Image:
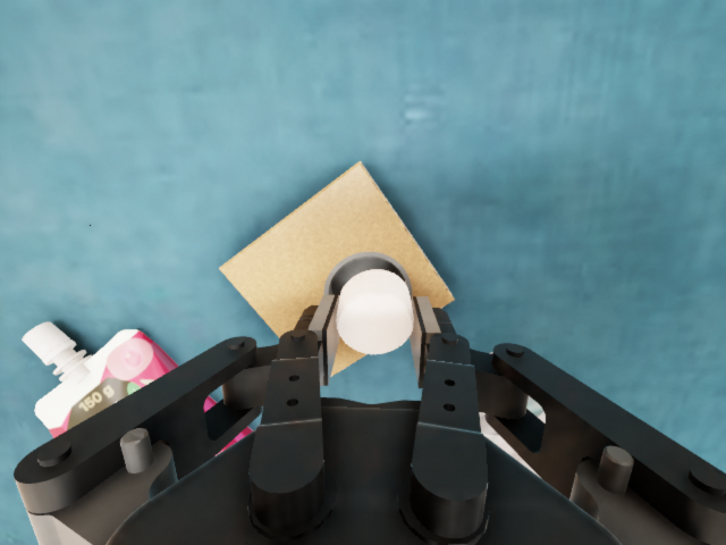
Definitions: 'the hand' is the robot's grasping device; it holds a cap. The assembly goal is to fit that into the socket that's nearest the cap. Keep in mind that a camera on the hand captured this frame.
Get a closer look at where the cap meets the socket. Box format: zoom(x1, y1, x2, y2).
zoom(300, 220, 450, 370)
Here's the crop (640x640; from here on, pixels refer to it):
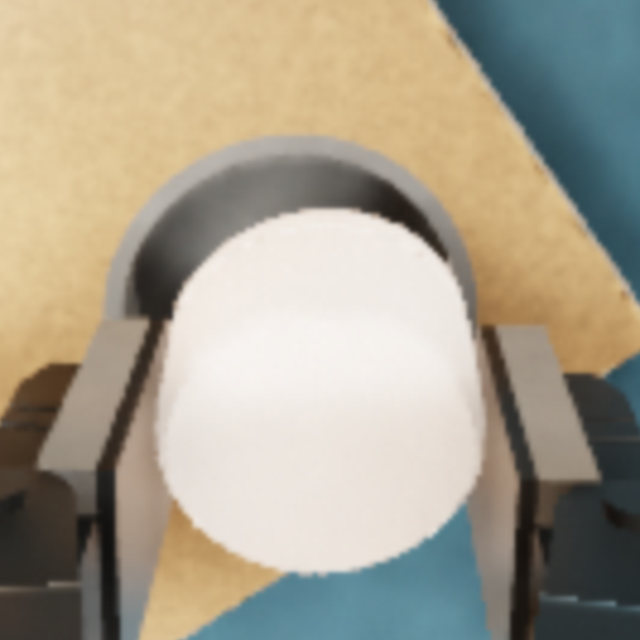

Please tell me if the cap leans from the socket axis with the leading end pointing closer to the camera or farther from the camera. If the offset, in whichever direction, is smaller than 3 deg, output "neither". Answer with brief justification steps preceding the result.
Leading end at [319, 338]
20 mm back along its center line: [317, 450]
If it were straight, that would be at [320, 417]
The difference has a component of 34.4 px farther from the camera
At about 9.54 px/mm, that's 34.4 / 9.54 = 3.6 mm
Its rear end leans asin(3.6 / 20) = 10° that way, so its leading end points closer to the camera
So: Closer
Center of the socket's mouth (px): [289, 315]
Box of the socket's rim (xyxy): [122, 154, 457, 468]
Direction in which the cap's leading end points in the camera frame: [0.04, -0.47, 0.88]
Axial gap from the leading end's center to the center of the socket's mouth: 5.9 mm
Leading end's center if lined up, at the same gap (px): [289, 335]
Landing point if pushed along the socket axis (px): [319, 318]
